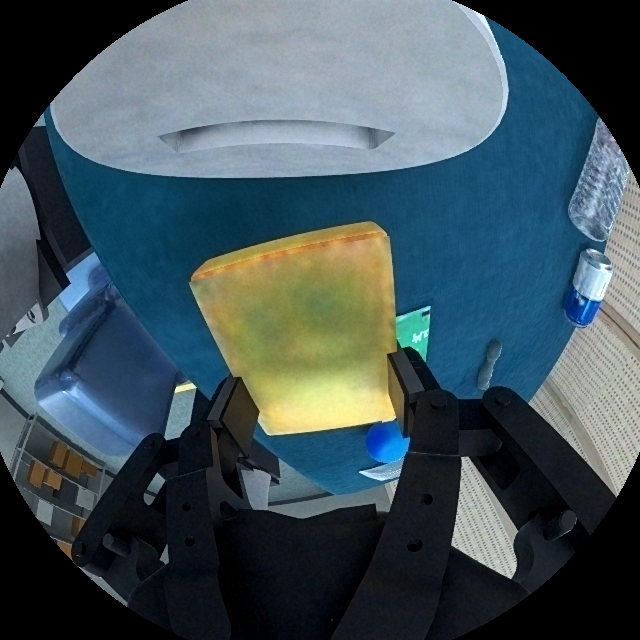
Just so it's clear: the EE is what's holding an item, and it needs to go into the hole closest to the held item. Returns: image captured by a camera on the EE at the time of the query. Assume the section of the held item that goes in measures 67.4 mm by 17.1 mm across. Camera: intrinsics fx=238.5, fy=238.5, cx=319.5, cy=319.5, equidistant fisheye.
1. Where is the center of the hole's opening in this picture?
(276, 132)
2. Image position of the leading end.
(280, 241)
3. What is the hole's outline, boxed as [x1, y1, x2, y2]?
[156, 133, 396, 153]
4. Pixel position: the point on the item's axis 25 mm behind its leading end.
(298, 306)
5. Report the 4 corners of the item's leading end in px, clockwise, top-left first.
(187, 273), (205, 258), (374, 219), (385, 226)
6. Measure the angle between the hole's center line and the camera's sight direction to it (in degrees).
65
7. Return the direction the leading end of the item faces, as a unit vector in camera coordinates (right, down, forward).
[-0.20, -0.83, -0.52]
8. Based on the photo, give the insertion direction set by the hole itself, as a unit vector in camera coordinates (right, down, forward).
[0.00, -0.94, -0.35]
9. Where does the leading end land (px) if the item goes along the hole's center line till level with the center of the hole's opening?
(281, 141)
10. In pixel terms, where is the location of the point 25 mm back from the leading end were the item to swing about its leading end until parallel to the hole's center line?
(283, 313)
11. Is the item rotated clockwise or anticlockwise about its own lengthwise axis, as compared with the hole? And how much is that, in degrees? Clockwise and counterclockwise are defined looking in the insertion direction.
11 deg anticlockwise
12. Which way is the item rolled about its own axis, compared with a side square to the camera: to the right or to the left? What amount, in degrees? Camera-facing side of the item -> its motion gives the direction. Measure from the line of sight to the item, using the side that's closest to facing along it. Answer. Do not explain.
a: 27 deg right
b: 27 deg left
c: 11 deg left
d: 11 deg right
c
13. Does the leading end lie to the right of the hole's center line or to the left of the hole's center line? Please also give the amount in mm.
1.8 mm right
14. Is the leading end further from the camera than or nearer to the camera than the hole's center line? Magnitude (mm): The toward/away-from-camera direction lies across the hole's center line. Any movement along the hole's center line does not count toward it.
8.1 mm further
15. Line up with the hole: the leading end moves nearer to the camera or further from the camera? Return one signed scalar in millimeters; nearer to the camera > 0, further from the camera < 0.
+8.1
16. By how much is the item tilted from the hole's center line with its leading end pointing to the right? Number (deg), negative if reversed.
-14
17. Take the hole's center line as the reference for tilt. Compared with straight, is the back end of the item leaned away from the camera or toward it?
Away from the camera
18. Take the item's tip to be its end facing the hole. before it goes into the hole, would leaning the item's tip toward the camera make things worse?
yes
